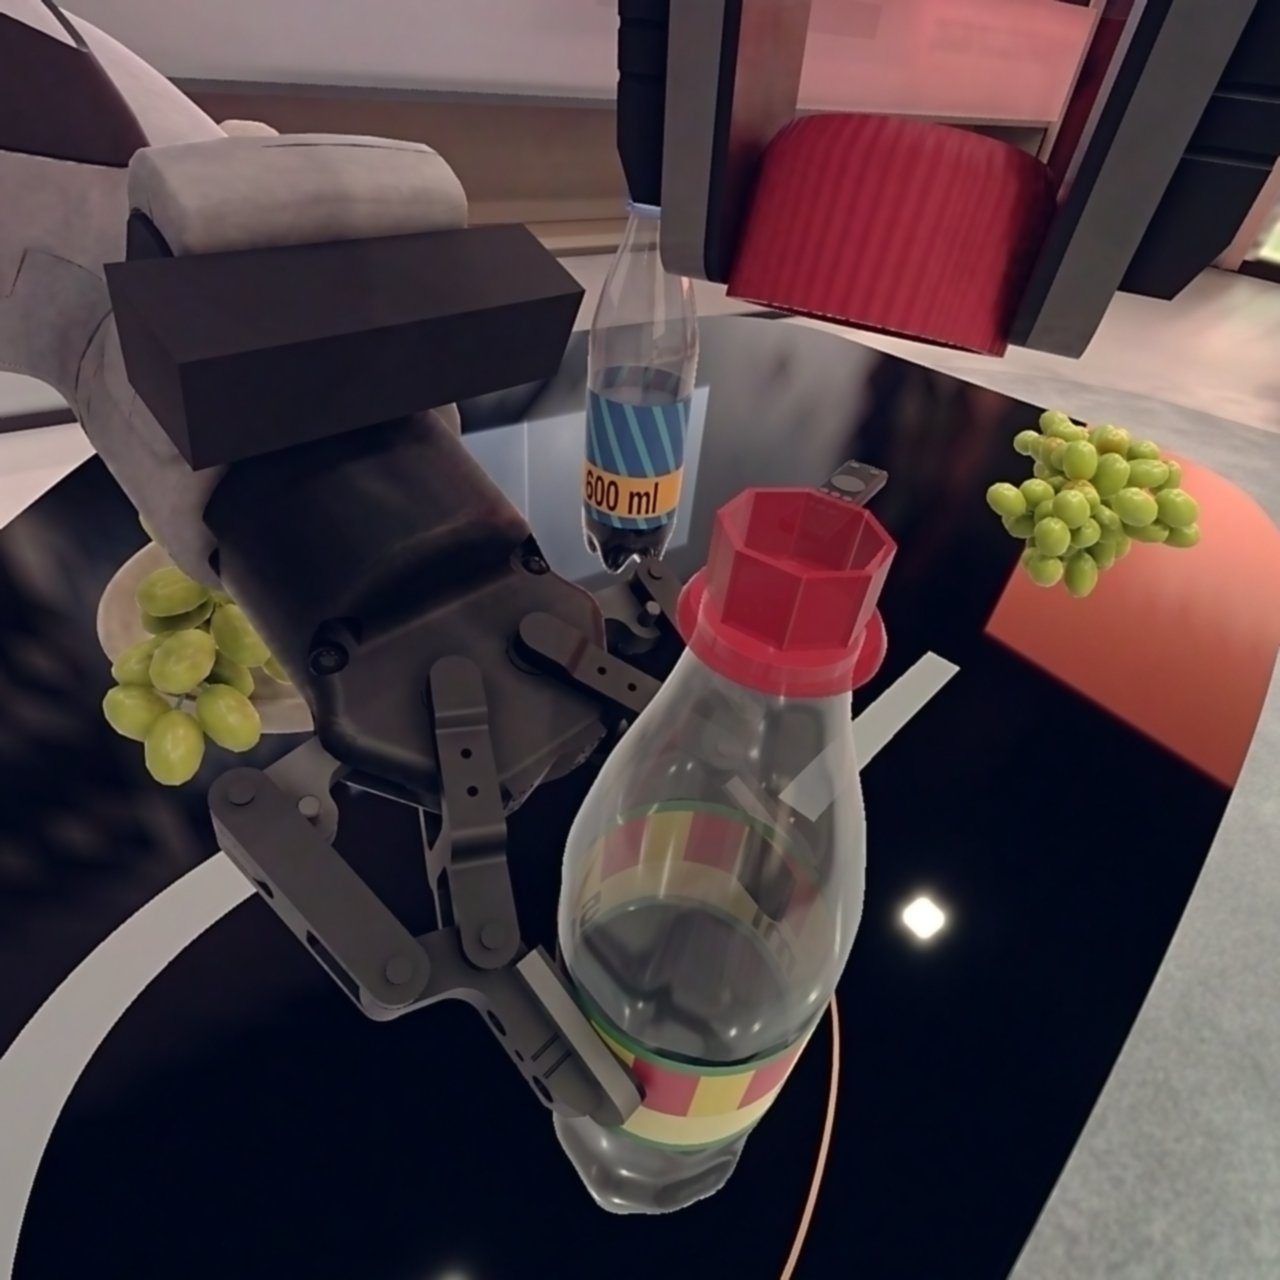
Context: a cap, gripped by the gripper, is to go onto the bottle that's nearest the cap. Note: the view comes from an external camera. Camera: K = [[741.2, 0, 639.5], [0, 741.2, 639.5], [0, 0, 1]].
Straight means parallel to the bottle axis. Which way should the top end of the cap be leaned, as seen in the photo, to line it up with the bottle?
Left
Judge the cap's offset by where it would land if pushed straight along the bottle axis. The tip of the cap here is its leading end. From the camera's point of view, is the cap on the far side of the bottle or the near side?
The near side
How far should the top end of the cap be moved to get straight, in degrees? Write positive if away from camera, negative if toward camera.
-16°
